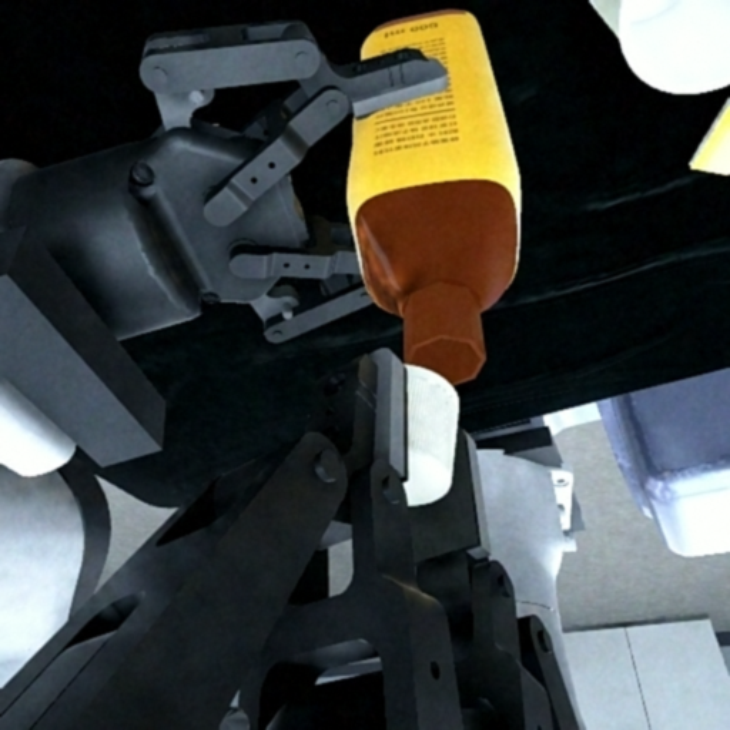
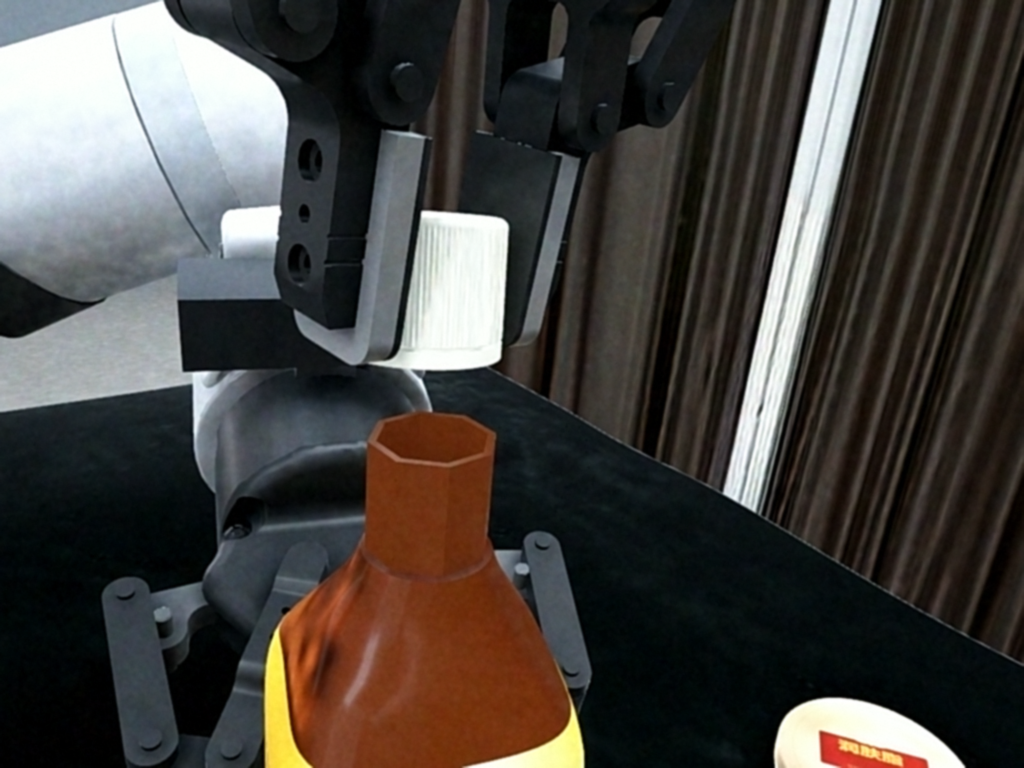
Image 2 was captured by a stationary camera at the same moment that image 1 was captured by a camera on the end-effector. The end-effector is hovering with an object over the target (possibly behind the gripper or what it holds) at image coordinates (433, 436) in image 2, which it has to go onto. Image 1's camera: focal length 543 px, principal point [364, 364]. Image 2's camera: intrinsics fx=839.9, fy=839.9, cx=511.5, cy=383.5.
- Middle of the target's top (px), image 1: [444, 362]
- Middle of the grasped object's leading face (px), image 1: [406, 398]
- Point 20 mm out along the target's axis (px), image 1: [448, 420]
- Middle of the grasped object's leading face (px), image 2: [422, 353]
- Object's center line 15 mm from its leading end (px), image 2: [425, 272]
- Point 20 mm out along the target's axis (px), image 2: [439, 330]
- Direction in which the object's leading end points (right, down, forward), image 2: [-0.07, 0.97, 0.23]
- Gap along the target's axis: 11.9 mm
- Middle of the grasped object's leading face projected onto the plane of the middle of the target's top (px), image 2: [419, 411]
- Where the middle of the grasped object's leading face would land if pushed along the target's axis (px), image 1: [405, 366]
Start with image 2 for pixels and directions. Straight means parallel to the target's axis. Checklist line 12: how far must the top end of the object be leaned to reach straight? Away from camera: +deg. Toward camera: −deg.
-8°
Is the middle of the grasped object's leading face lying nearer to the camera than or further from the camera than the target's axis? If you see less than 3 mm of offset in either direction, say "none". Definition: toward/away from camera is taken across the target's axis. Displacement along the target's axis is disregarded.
Further
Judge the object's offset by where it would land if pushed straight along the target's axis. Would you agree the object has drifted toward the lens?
No
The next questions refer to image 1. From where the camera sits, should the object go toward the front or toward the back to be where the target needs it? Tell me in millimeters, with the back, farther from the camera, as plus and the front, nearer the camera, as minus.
-1.0 mm
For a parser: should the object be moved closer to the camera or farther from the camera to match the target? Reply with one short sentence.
It should be moved closer to the camera.
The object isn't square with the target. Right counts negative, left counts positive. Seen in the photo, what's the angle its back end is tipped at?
8°
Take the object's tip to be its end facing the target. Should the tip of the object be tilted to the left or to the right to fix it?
The tip should be tilted to the left.
